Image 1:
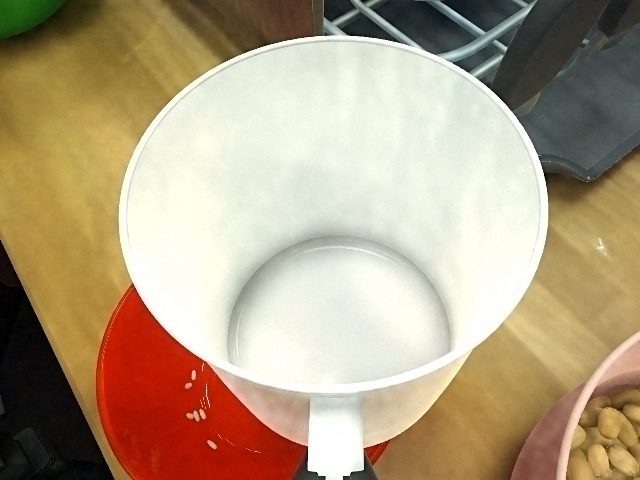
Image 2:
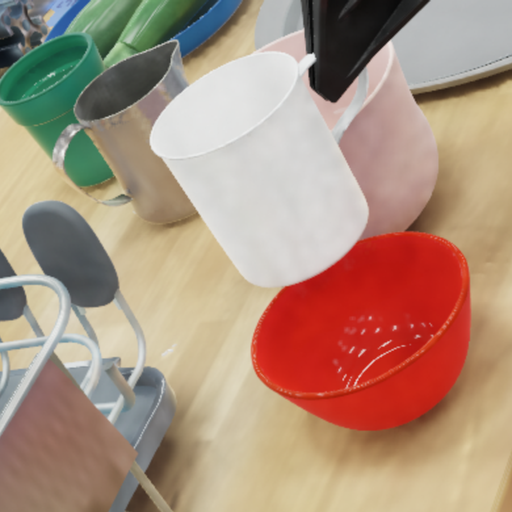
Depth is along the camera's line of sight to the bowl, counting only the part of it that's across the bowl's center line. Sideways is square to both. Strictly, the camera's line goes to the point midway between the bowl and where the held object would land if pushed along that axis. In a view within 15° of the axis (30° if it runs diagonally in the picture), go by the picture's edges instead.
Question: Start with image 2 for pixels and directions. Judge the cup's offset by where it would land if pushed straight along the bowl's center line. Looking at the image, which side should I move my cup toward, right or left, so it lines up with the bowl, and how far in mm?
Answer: Right, 4.6 mm

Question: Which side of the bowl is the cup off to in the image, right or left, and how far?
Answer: Left, 4.6 mm

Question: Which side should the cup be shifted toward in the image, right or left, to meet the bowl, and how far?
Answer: Right, 4.6 mm

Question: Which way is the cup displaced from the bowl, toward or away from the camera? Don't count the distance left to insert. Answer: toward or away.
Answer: away

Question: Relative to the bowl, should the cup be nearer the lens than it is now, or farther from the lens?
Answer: Nearer
